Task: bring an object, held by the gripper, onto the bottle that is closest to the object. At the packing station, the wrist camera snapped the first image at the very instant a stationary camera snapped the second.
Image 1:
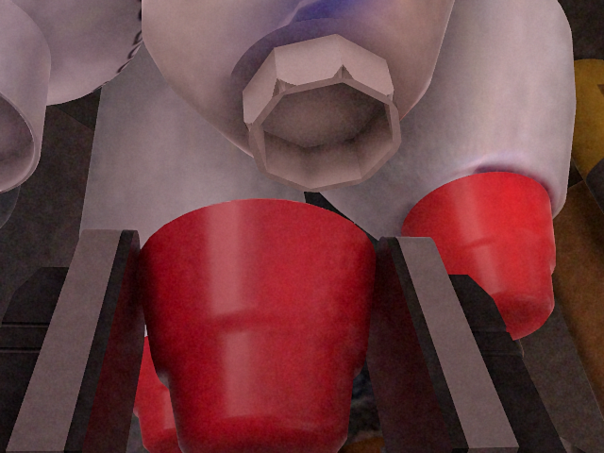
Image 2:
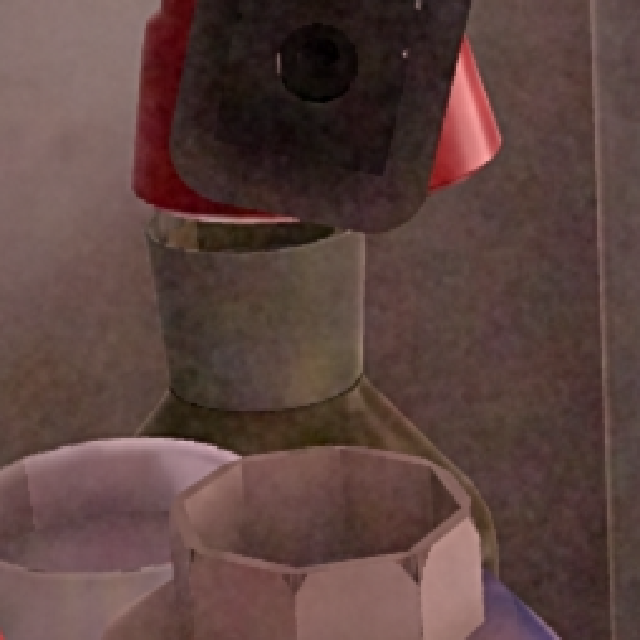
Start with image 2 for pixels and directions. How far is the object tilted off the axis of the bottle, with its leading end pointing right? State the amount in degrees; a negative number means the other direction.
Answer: 3

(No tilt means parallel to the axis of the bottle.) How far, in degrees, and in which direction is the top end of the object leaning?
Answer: 3° to the left

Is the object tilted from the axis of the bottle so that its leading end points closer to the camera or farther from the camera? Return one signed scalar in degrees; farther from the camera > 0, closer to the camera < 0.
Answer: -1
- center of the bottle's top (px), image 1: (325, 140)
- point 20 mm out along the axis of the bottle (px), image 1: (340, 226)
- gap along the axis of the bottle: 2.81 cm
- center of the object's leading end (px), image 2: (315, 170)

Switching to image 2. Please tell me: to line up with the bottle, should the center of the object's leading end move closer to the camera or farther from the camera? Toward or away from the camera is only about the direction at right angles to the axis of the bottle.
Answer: closer

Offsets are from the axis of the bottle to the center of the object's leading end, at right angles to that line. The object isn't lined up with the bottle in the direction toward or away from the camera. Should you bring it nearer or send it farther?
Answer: Nearer
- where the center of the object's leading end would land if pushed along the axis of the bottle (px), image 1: (249, 136)
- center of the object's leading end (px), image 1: (257, 267)
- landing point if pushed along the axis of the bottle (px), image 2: (334, 445)
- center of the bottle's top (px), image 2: (319, 504)
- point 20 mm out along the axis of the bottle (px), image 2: (305, 299)
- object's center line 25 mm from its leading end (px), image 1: (263, 434)
